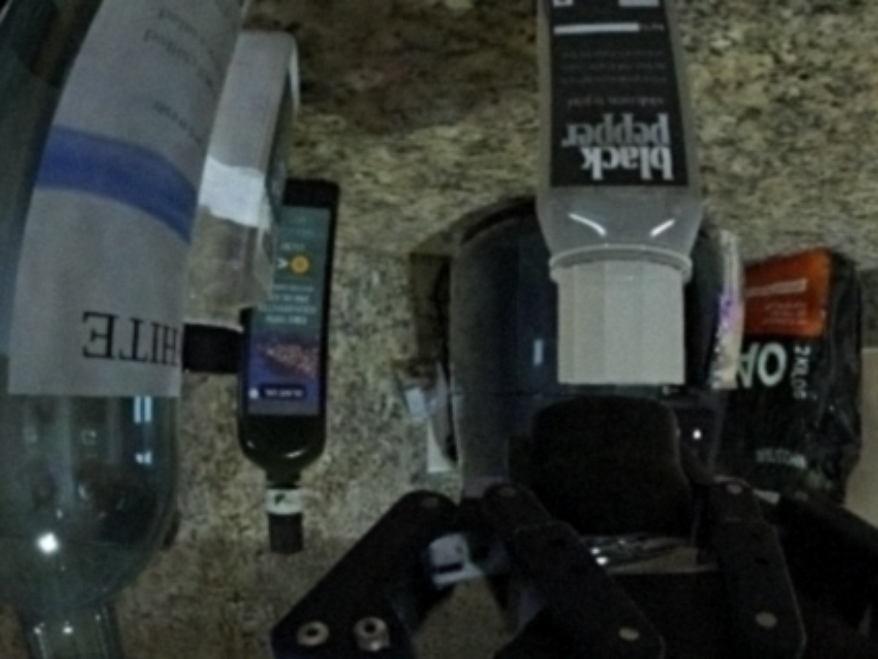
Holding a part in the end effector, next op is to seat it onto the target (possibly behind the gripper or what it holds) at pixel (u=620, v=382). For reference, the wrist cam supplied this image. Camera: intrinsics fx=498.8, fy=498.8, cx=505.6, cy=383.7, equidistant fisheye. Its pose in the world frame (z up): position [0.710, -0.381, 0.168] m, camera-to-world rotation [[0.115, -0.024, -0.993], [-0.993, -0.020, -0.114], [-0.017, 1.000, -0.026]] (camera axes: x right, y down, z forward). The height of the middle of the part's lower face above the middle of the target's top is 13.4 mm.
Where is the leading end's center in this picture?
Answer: (602, 424)
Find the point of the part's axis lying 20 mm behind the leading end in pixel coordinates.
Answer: (605, 485)
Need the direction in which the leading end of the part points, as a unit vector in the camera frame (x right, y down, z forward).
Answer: [0.02, -0.90, 0.44]
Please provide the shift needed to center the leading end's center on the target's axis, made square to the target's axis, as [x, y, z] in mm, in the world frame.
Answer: [-4.1, -7.1, 0.0]
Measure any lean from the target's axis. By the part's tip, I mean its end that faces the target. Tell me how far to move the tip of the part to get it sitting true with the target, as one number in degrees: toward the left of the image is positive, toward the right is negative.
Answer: -5°
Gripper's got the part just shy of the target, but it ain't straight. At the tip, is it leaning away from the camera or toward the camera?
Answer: Away
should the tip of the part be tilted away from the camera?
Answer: no
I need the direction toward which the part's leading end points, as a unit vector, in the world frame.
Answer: [-0.41, -0.06, -0.91]
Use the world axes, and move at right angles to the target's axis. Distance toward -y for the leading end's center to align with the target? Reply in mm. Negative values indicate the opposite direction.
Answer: 7
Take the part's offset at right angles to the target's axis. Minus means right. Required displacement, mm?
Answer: -5 mm
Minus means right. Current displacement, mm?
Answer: 5 mm
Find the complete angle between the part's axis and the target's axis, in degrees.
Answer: 25°
